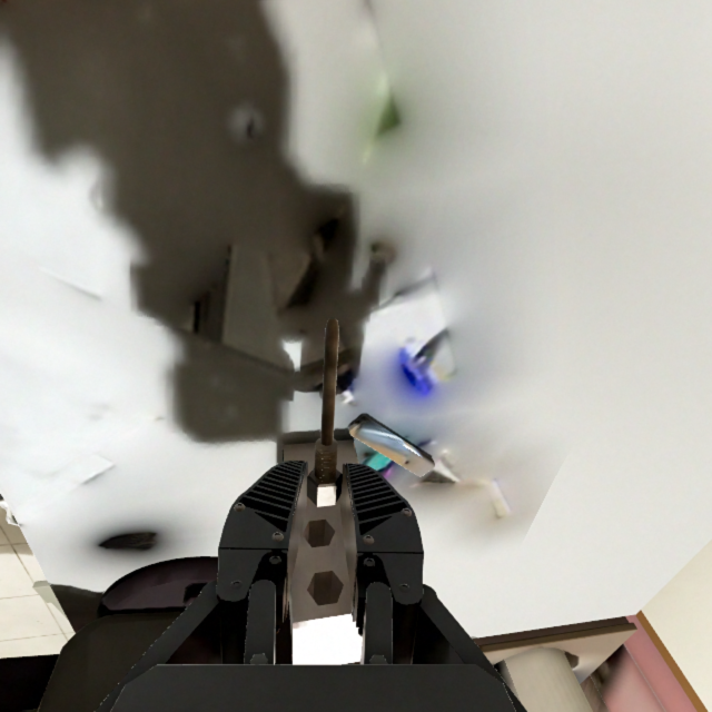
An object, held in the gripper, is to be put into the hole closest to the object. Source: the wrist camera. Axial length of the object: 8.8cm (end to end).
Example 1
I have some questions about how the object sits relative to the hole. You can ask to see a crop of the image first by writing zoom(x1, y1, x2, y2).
zoom(180, 400, 420, 640)
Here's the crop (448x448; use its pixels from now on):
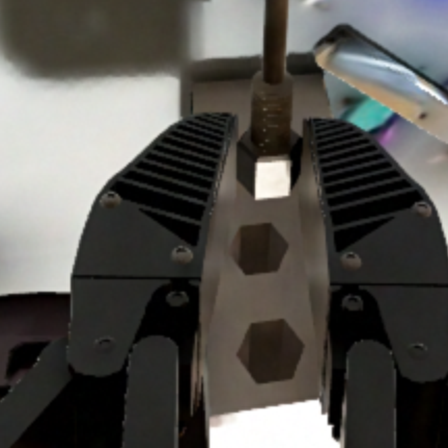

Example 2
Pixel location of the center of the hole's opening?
[258, 248]

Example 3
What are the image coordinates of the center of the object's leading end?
[268, 178]

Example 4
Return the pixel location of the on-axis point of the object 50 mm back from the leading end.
[276, 7]

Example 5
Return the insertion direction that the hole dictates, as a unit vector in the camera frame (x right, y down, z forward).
[-0.08, 0.82, 0.57]

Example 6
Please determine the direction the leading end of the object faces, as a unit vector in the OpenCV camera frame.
[-0.07, 0.90, 0.44]

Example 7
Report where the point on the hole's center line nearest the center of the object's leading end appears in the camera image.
[262, 167]

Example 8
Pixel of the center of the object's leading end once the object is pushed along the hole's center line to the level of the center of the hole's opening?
[263, 259]

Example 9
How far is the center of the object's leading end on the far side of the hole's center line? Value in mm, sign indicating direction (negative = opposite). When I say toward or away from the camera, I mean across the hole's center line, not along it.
-3

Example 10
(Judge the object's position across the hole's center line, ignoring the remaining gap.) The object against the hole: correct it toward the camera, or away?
away

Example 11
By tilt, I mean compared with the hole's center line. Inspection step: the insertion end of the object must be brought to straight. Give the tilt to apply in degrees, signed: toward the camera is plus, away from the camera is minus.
-9°

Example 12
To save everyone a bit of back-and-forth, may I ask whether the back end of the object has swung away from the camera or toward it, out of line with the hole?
Away
